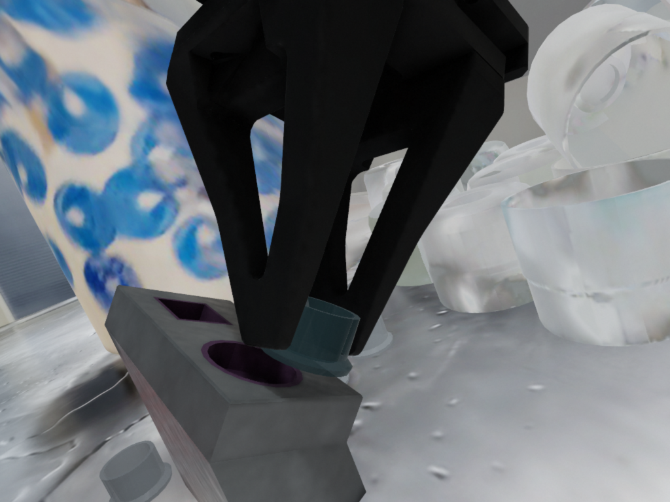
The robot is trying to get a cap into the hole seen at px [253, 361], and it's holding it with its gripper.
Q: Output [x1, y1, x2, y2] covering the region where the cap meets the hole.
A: [100, 162, 440, 502]
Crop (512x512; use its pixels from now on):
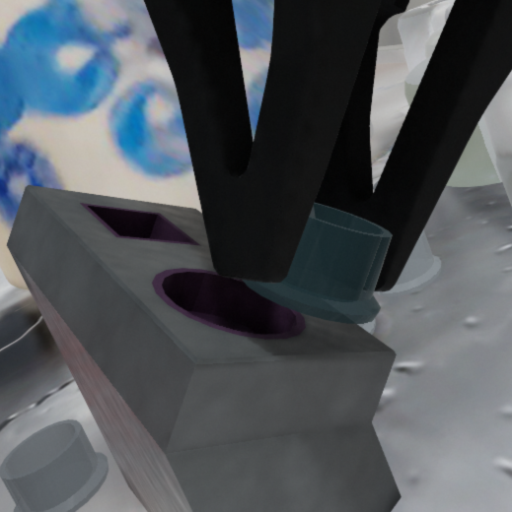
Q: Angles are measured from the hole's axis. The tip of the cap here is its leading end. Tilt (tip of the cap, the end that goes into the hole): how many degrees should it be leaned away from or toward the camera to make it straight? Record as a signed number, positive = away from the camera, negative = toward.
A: 3°
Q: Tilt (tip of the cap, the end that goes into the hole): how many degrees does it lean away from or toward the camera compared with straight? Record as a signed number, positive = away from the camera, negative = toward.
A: -3°
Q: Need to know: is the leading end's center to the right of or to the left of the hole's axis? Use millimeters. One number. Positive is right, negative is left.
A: 11.7
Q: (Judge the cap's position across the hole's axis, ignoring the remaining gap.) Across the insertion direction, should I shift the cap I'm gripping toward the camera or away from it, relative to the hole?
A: I should shift it away from the camera.
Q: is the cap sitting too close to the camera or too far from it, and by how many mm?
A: too close to the camera, 10.6 mm
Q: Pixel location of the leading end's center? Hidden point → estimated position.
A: (308,294)
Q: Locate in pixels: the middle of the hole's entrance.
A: (230,301)
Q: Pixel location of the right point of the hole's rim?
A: (297,323)
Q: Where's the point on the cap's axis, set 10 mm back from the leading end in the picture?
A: (328,234)
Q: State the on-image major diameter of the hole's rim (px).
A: 139 px
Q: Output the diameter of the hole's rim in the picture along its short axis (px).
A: 48 px
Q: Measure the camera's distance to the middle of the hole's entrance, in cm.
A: 12.4 cm
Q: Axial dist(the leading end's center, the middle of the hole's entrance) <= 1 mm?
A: no
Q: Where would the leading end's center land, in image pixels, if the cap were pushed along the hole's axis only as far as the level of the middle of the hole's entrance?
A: (290,345)
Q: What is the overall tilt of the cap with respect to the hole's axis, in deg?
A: 3 degrees
